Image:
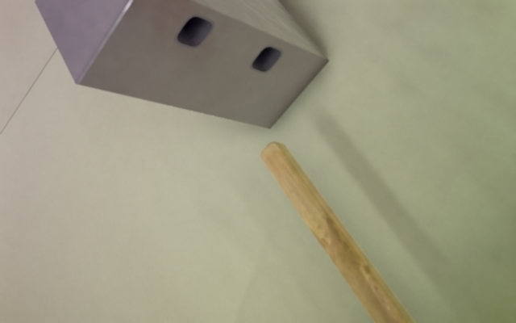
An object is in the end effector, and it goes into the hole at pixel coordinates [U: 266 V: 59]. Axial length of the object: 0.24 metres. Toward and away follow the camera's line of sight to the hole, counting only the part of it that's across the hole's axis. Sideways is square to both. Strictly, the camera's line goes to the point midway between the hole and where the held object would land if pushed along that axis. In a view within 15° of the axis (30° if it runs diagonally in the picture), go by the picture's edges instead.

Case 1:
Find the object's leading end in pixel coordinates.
[270, 147]

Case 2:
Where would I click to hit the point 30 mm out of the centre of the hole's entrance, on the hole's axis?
[315, 123]

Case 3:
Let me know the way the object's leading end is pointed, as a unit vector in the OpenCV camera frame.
[-0.51, -0.73, 0.45]

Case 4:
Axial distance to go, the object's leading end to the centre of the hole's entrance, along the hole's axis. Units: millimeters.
27.5 mm

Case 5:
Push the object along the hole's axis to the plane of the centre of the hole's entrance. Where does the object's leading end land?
[228, 88]

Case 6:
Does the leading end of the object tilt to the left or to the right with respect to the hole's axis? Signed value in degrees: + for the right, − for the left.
-1

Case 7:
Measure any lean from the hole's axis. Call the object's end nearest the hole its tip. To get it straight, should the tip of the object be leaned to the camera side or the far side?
Lean it 2° to the far side.

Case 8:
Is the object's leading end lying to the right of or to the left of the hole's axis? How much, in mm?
15.5 mm left

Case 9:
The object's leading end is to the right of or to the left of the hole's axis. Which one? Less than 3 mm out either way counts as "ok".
left

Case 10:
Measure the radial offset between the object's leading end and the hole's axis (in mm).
15.5
